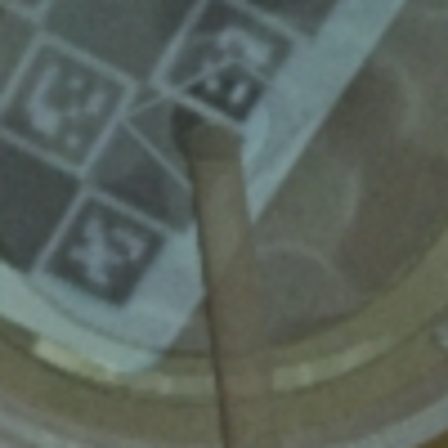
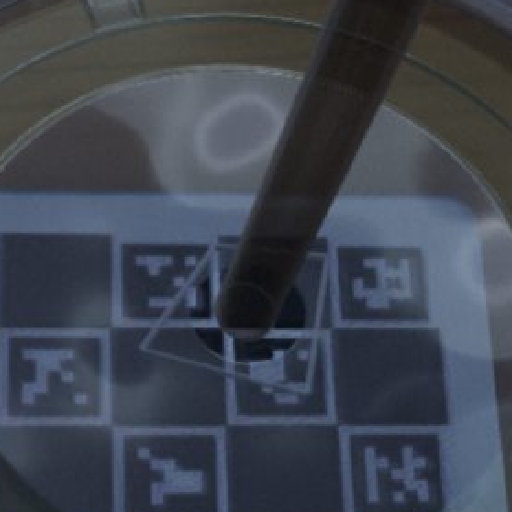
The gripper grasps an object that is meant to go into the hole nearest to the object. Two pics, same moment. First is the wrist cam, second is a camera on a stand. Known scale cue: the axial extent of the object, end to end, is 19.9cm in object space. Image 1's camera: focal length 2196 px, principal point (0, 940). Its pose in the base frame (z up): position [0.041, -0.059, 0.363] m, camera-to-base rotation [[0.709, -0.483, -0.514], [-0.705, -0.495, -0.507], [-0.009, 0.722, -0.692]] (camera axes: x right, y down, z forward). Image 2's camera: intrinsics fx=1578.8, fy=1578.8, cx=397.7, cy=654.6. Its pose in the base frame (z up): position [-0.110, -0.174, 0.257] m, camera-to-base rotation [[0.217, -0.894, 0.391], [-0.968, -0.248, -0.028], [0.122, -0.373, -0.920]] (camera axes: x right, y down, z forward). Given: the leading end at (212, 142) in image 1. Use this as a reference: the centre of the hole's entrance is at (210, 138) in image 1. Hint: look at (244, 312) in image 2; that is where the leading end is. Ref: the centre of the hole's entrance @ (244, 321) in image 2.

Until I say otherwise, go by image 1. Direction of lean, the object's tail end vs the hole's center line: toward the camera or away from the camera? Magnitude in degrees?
away, 13°

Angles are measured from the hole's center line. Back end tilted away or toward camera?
away
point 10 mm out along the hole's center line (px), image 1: (216, 181)
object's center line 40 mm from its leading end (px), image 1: (247, 402)
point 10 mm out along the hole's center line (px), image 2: (248, 258)
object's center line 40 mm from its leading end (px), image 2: (347, 78)
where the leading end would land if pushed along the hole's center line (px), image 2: (244, 320)
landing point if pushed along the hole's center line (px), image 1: (211, 137)
